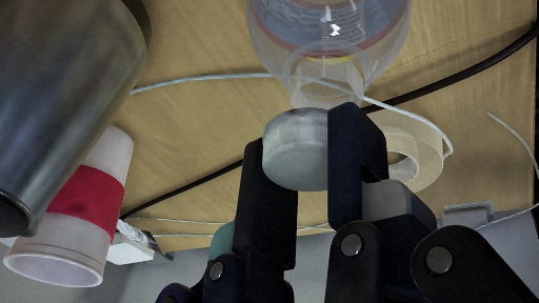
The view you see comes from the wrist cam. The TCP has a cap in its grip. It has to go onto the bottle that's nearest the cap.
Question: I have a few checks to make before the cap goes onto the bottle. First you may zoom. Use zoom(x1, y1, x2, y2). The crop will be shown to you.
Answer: zoom(240, 10, 410, 180)
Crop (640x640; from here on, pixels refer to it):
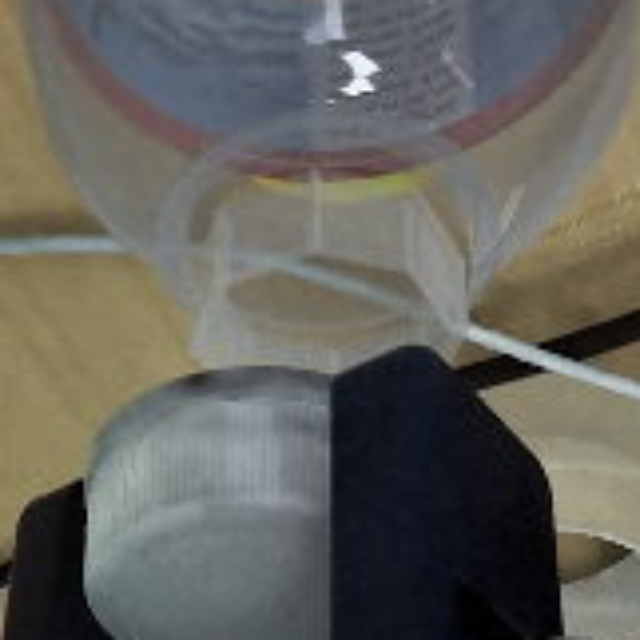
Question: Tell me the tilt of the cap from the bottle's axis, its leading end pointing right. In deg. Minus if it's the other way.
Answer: -1
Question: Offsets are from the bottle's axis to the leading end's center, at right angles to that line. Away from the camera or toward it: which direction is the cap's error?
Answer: Away from the camera.
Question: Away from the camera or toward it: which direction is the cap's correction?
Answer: Toward the camera.
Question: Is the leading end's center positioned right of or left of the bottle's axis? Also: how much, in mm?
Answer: 5.2 mm left
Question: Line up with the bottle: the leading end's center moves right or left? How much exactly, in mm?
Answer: 5.2 mm right
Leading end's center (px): (260, 478)
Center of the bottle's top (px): (325, 341)
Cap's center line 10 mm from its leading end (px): (258, 579)
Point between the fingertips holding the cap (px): (276, 484)
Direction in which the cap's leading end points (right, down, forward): [0.07, -0.82, 0.56]
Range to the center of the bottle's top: 13.8 cm
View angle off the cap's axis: 53 degrees
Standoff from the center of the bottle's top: 12.5 mm
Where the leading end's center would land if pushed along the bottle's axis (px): (264, 365)
